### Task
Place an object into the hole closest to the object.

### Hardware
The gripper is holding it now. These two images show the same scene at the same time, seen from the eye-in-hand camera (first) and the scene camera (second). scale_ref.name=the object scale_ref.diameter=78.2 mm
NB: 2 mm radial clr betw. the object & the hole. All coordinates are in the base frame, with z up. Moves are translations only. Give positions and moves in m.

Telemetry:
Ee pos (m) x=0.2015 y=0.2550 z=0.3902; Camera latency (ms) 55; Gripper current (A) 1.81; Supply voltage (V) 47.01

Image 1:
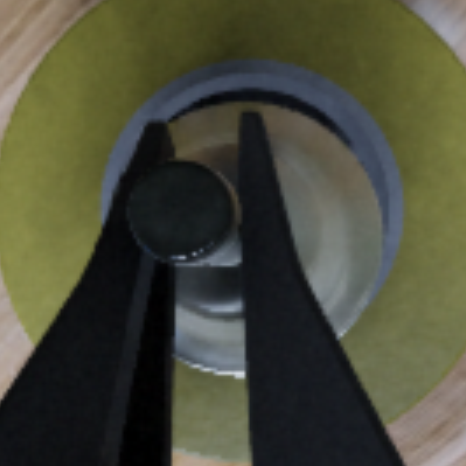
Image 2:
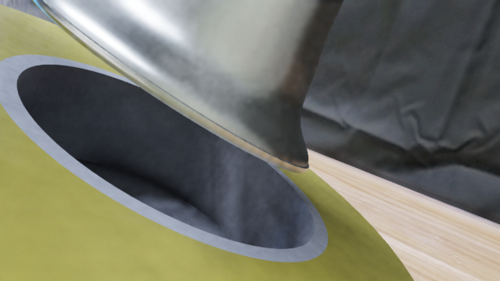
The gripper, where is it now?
x=0.2015 y=0.2550 z=0.3902

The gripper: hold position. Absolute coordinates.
x=0.2015 y=0.2550 z=0.3902
